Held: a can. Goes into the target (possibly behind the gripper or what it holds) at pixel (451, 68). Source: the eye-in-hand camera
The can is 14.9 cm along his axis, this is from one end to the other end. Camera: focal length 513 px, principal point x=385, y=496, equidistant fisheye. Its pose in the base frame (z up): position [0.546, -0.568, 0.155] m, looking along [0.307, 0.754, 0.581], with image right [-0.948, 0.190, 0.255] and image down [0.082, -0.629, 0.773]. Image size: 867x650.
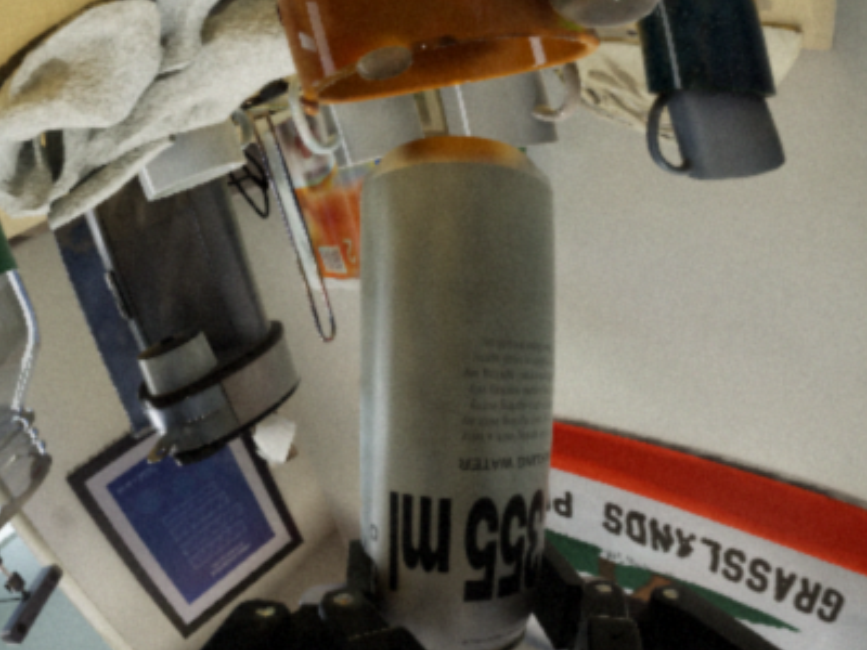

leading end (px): x=456, y=164
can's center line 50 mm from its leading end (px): x=457, y=319
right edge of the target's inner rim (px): x=584, y=52
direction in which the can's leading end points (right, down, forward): [0.00, -0.97, -0.25]
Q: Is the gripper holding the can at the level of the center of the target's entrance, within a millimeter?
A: no
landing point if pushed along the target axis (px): x=432, y=74
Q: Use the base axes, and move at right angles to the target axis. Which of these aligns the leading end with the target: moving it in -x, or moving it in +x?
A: -x
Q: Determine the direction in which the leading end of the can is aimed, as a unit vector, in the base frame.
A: [-0.16, 0.42, -0.89]
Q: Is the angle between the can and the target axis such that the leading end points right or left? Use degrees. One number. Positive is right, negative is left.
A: +10
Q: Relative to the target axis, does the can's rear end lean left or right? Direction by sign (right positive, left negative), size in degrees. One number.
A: -10
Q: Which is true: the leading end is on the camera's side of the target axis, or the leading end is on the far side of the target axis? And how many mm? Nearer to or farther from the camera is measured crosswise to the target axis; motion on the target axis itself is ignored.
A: Can't tell exactly from this view: probably between 8.0 mm to the camera's side and 11.0 mm to the far side. I'd look again from closer, or from another side.
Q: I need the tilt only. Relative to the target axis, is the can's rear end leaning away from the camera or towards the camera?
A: towards
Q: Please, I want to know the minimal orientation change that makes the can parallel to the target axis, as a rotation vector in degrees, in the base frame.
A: [-25, -9, 0]
